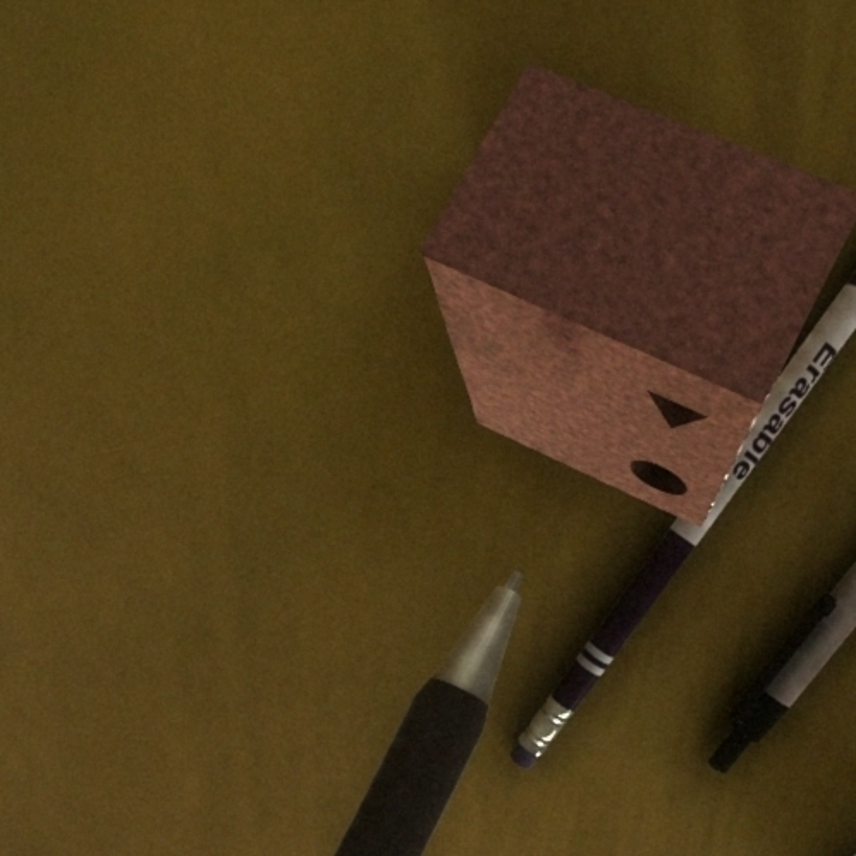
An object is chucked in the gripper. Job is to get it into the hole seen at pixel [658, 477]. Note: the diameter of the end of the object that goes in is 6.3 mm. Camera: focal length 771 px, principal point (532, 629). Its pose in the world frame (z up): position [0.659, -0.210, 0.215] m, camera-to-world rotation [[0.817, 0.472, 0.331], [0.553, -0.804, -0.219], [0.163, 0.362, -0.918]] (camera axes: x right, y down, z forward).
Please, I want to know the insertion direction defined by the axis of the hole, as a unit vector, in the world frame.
[0.00, 0.94, -0.35]
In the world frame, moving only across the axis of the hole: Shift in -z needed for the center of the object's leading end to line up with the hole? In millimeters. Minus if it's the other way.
1.1
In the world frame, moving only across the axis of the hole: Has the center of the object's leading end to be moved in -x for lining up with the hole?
No
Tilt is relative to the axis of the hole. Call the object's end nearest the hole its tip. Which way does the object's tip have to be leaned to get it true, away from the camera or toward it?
Toward
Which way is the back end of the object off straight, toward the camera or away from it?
Toward the camera, by 9°.
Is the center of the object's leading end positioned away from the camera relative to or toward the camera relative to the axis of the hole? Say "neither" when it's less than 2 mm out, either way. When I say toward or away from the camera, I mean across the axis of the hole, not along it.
Toward
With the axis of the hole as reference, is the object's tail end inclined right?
Yes
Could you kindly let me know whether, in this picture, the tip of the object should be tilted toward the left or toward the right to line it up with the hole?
The tip should be tilted toward the right.
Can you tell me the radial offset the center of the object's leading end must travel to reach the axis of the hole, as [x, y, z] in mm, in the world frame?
[12.5, -0.4, -1.1]
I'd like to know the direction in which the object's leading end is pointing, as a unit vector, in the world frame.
[0.01, 0.87, -0.49]
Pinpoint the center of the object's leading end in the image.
(518, 573)
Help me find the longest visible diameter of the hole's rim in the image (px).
63 px
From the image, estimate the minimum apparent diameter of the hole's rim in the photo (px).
23 px
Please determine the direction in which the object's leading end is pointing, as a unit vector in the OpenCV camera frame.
[0.41, -0.87, 0.27]
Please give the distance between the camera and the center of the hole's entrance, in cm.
11.8 cm
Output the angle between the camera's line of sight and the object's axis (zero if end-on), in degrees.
71 degrees
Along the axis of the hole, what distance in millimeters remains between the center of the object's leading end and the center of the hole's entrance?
23.4 mm
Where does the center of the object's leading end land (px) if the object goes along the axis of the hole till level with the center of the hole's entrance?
(594, 429)
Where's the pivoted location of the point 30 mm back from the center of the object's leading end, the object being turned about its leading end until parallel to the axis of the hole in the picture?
(414, 768)
